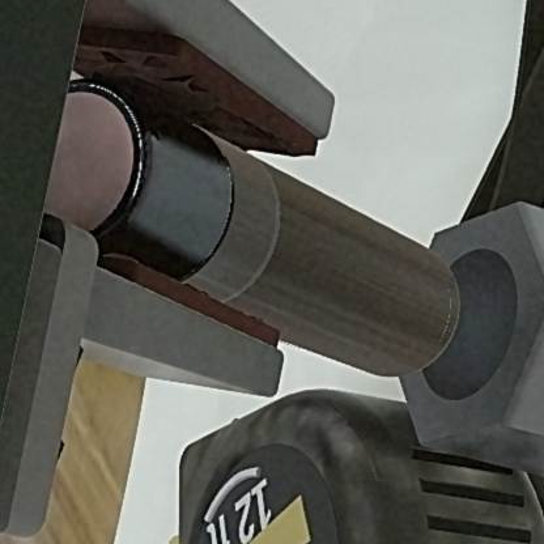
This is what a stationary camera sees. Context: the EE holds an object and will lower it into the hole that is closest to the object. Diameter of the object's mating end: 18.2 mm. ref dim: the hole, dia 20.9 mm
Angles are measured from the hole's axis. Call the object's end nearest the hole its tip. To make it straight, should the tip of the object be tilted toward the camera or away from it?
The tip should be tilted 28° toward the camera.
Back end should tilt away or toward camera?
away
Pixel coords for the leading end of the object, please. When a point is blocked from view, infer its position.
(400, 311)
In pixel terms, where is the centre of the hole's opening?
(467, 324)
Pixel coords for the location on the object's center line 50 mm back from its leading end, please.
(207, 225)
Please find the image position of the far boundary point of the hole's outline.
(424, 312)
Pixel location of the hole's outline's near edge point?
(512, 337)
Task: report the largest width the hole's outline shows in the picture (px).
156 px
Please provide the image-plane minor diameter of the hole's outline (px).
90 px
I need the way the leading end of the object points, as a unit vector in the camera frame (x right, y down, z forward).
[0.49, 0.12, 0.86]
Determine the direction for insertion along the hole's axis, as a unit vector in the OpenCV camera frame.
[0.83, 0.19, 0.52]
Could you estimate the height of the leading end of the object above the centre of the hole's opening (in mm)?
11.0 mm
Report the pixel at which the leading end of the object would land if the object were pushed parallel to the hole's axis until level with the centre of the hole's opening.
(465, 330)
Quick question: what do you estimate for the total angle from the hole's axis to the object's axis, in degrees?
28°
